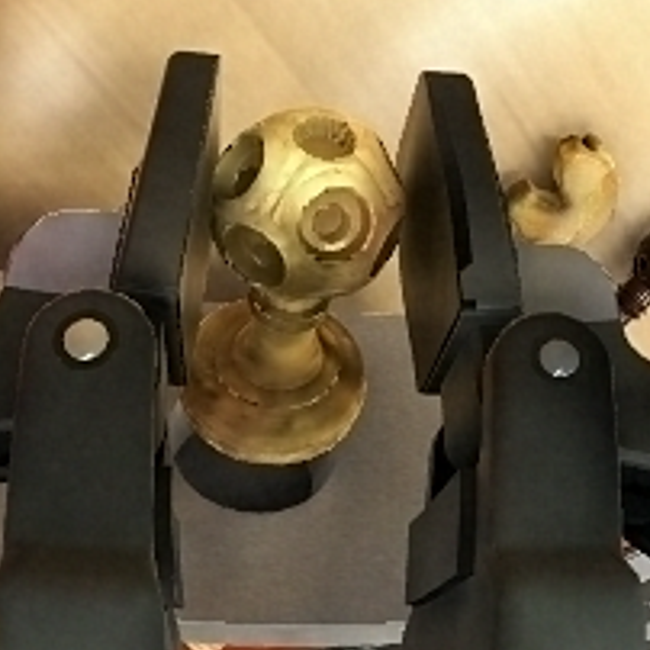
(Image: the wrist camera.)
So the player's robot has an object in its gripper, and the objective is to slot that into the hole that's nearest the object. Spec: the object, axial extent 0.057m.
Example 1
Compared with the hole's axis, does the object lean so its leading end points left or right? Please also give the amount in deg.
3 deg right
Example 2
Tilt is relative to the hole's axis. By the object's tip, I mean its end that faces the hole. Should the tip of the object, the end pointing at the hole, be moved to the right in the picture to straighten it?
No
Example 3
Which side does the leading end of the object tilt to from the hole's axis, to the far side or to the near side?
near side
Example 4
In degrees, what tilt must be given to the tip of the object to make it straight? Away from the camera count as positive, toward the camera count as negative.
+7°
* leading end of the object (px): x=269, y=390
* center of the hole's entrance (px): x=256, y=432
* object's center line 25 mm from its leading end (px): x=289, y=303
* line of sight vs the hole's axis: 23 deg
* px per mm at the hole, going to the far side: 4.5
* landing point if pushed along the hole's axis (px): x=256, y=430
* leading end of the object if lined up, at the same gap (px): x=269, y=392
